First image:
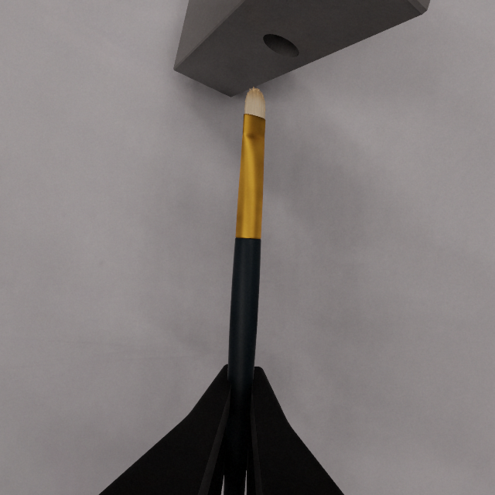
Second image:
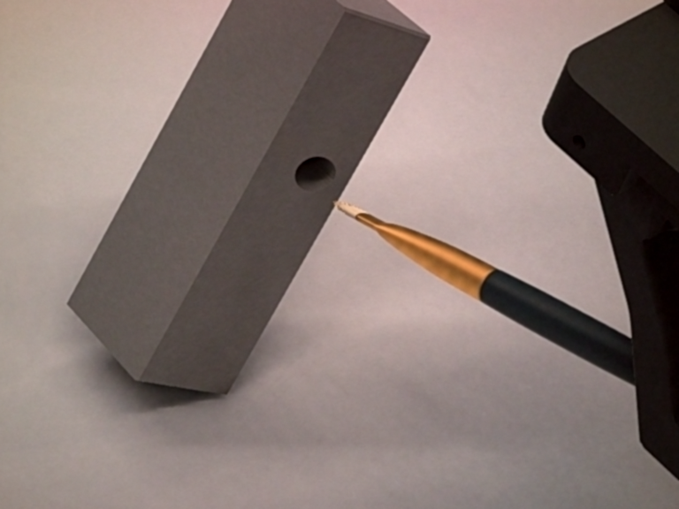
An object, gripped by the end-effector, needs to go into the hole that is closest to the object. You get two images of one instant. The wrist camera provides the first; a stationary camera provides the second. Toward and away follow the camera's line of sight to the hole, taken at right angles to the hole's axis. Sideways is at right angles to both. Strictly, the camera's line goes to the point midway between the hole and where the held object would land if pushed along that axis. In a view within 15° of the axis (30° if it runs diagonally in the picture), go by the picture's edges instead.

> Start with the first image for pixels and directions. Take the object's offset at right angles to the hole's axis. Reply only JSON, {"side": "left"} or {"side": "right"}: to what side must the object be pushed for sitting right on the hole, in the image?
{"side": "right"}
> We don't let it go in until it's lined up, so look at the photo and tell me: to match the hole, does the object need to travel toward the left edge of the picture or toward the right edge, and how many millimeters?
Toward the right edge, 4 mm
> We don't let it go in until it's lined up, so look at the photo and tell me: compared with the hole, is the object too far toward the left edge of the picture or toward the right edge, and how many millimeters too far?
Toward the left edge, 4 mm
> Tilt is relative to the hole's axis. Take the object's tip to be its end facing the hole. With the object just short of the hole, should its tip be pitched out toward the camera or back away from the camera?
Out toward the camera
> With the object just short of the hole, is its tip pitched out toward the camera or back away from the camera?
Back away from the camera
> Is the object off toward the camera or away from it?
toward
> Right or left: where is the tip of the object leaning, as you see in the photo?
left
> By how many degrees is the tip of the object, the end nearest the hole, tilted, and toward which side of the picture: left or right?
12° to the left
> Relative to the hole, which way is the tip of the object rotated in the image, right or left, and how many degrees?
Left, 12 degrees
